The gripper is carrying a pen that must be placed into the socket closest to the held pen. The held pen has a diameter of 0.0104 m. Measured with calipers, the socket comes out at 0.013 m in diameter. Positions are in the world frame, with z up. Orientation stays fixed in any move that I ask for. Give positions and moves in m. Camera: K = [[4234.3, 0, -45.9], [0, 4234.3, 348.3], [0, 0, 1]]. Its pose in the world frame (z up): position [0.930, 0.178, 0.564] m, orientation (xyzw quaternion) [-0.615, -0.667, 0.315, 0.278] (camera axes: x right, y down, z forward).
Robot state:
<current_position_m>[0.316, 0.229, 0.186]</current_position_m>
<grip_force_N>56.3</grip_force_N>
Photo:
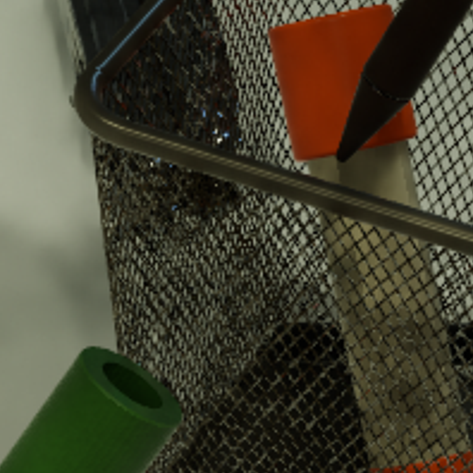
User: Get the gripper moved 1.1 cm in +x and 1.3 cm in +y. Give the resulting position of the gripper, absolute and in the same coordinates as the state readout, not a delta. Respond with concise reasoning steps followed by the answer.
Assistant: Now at [0.316, 0.229, 0.186]
Move by [0.011, 0.013, 0.000]
x: 0.316 + 0.011 = 0.327
y: 0.229 + 0.013 = 0.242
z: 0.186 + 0.000 = 0.186
Final answer: [0.327, 0.242, 0.186]
